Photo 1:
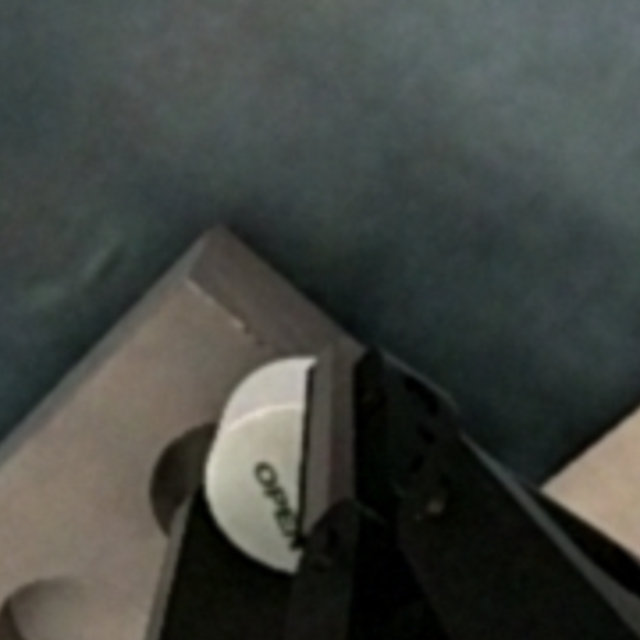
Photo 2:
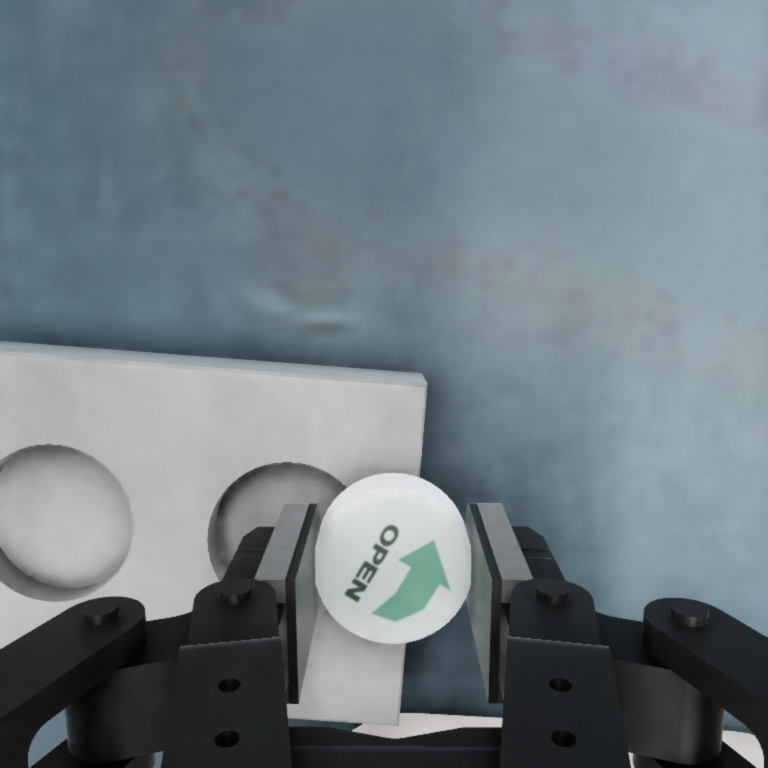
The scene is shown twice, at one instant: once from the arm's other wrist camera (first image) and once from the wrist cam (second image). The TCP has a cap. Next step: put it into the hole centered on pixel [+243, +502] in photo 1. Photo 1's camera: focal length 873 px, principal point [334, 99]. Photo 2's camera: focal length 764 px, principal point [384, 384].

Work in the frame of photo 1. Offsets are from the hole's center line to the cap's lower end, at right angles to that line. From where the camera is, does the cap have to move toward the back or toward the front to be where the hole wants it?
back

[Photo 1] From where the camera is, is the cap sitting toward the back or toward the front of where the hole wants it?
front

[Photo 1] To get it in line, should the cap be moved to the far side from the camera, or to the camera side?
To the far side from the camera, 20.7 mm.

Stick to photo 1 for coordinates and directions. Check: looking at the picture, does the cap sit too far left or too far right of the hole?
Too far right

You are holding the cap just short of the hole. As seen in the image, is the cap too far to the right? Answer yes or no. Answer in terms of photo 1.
Yes
